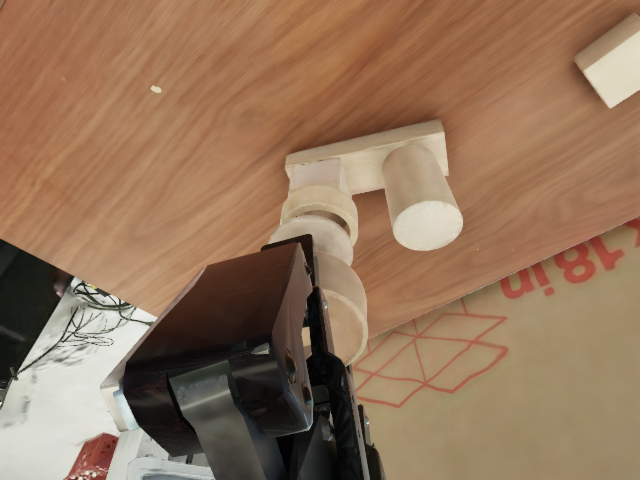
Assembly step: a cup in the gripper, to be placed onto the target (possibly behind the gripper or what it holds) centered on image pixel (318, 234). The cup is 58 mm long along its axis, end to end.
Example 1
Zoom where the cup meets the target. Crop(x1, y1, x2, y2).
crop(180, 110, 490, 420)
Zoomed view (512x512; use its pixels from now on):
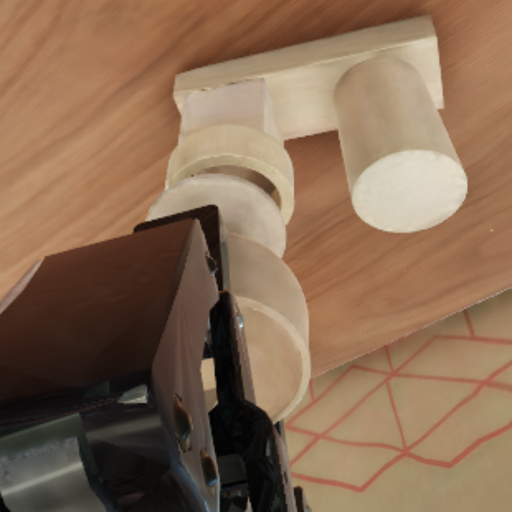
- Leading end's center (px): (215, 232)
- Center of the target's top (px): (228, 205)
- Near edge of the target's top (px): (231, 155)
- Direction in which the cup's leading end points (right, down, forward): [0.00, -0.54, 0.84]
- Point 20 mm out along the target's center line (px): (226, 253)
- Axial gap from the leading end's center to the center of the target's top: 14 mm
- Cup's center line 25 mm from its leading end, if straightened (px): (211, 299)
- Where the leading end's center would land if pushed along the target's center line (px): (217, 200)
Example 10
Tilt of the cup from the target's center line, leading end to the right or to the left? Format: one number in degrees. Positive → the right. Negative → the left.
-1
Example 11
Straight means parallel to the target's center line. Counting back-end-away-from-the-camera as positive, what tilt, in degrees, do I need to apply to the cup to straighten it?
13 degrees
